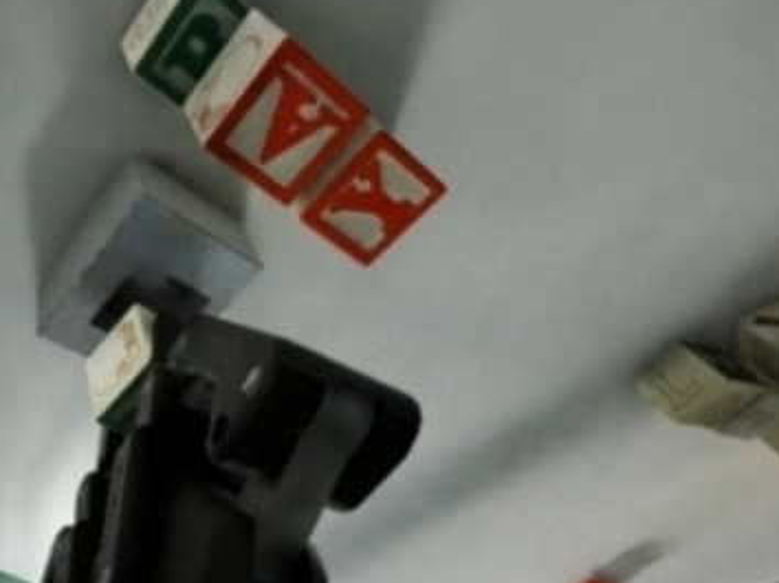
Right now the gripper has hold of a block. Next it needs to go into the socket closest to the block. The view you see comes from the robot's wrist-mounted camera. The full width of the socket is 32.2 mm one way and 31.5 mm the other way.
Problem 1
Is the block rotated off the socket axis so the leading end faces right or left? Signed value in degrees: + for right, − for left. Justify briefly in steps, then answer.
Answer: Leading end at [142, 350]
10 mm back along its center line: [148, 368]
If it were straight, that would be at [146, 369]
The difference has a component of 2.3 px right
At about 2.95 px/mm, that's 2.3 / 2.95 = 0.8 mm
Its rear end leans asin(0.8 / 10) = 5° that way, so its leading end points left
Answer: -5
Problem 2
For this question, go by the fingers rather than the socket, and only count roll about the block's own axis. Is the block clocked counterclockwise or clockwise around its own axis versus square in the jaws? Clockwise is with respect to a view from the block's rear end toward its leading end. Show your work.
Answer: Across its leading end, its midline runs from [117, 378] to [168, 320]
Square in the fingers, that would run from [124, 380] to [162, 317]
So it's rolled about 11° clockwise
Answer: clockwise
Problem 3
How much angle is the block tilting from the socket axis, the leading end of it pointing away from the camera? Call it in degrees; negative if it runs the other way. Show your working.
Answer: Leading end at [142, 350]
10 mm back along its center line: [148, 368]
If it were straight, that would be at [146, 369]
The difference has a component of 0.5 px towards the camera
At about 2.19 px/mm, that's 0.5 / 2.19 = 0.2 mm
Its rear end leans asin(0.2 / 10) = 1° that way, so its leading end points away from the camera
Answer: 1
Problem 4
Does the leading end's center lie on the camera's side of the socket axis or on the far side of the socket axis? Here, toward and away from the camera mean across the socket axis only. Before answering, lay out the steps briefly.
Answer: Leading end at [142, 350], socket at [150, 311]
Gap along the axis ≈ 10.0 mm
Pushed straight in, it lands at [139, 332]
Its miss has a component of 18.6 px away from the camera
Scale that way ≈ 2.2 px/mm
Offset = 18.6 / 2.2 = 8.5 mm
Answer: far side
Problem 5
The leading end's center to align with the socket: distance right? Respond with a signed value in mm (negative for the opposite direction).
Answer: 5.5
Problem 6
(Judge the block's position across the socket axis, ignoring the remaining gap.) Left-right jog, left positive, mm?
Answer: -5.5 mm
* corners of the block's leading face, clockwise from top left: [135, 301], [200, 338], [149, 393], [83, 362]
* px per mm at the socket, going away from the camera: 2.3
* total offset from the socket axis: 10.1 mm
